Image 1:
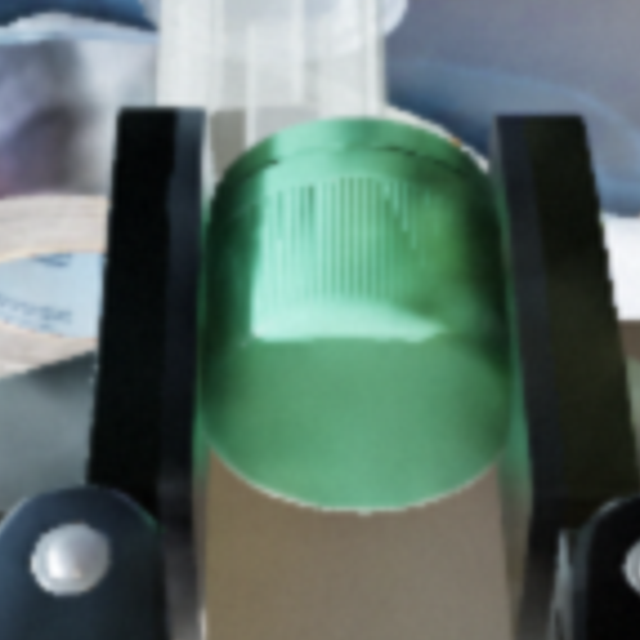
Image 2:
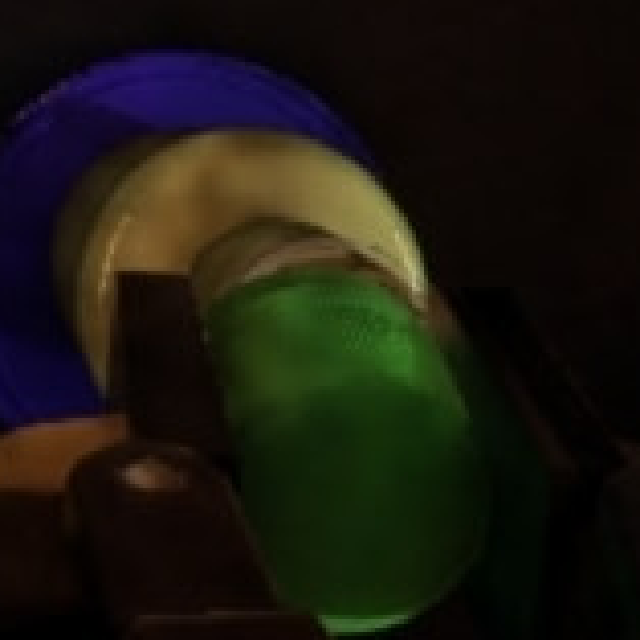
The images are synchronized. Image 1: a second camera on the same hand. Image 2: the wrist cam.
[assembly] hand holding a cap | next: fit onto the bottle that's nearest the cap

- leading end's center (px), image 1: (354, 221)
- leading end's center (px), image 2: (303, 385)
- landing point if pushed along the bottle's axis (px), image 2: (289, 374)
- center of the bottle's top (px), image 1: (273, 147)

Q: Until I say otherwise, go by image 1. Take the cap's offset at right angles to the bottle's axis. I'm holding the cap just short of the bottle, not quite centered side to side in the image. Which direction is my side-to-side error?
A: Rightward.

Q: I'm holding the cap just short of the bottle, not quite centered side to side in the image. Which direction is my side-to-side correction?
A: Leftward.

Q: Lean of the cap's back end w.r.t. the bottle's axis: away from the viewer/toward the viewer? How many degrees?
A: toward, 21.7°

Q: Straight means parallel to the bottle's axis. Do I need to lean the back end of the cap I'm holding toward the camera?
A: No.
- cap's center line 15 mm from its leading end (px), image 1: (357, 359)

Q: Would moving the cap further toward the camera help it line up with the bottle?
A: No

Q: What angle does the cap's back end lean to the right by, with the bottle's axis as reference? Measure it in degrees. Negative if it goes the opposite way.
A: 0.0
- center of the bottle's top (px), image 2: (360, 369)
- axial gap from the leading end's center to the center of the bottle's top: 7 mm
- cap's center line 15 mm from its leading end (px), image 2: (332, 473)
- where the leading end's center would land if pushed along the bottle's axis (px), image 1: (353, 143)
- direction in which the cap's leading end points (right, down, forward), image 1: [0.03, -0.62, 0.78]

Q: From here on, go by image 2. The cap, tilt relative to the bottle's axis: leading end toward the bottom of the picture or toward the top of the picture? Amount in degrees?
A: up, 21.7°

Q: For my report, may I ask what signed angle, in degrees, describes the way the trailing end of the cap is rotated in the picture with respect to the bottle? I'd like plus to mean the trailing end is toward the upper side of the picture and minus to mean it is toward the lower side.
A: -21.7°
